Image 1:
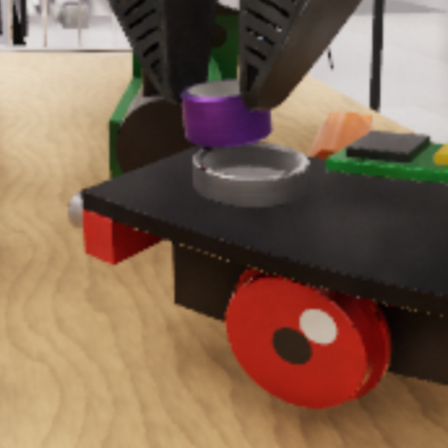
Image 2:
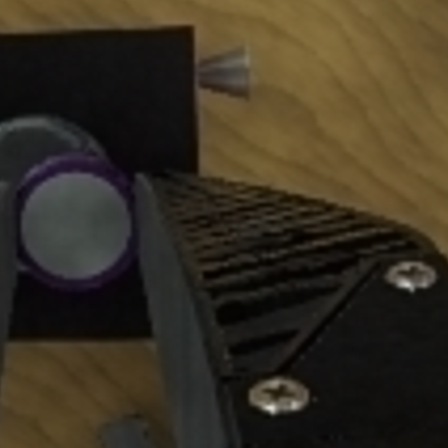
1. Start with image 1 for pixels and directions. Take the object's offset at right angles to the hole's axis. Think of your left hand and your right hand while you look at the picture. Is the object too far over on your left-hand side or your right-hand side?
It's too far over on the left-hand side.
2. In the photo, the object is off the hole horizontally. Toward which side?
The left side
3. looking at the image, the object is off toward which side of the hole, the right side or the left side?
the left side
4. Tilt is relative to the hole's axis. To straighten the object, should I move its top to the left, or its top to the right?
Top to the right
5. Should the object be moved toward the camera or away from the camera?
toward the camera
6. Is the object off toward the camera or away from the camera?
away from the camera
